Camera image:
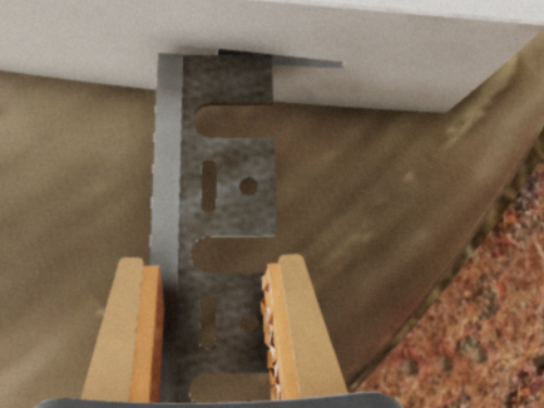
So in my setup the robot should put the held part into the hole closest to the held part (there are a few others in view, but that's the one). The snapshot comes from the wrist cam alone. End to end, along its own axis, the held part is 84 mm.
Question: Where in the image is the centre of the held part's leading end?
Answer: (214, 56)
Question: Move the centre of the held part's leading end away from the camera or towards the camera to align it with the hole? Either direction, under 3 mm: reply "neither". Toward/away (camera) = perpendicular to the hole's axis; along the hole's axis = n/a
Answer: away
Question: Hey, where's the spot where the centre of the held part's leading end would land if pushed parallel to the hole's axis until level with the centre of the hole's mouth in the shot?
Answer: (215, 45)
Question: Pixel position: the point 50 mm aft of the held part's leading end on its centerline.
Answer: (212, 293)
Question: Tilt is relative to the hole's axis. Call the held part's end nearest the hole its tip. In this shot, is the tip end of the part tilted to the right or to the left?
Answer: It's tilted to the left.
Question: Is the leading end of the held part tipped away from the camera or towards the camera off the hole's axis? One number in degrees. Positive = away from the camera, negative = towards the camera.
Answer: 0
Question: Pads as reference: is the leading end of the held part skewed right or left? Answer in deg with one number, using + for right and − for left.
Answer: 2
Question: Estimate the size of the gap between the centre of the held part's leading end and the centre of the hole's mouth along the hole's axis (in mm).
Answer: 2.6 mm
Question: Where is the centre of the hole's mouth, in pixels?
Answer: (280, 60)
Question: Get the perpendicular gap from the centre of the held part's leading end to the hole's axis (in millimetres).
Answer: 15.8 mm
